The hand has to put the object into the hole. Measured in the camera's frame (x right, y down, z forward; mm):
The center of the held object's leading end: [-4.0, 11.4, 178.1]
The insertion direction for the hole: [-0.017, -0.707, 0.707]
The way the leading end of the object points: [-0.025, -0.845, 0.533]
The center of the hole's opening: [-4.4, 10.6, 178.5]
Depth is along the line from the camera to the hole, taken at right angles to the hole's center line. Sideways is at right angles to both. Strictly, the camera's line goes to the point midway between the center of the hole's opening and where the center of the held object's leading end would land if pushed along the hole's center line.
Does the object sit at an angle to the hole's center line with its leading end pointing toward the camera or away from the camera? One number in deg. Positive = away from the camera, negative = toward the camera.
-13

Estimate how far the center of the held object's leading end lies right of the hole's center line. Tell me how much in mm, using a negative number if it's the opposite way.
0

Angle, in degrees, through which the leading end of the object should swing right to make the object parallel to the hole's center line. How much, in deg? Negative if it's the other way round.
+1
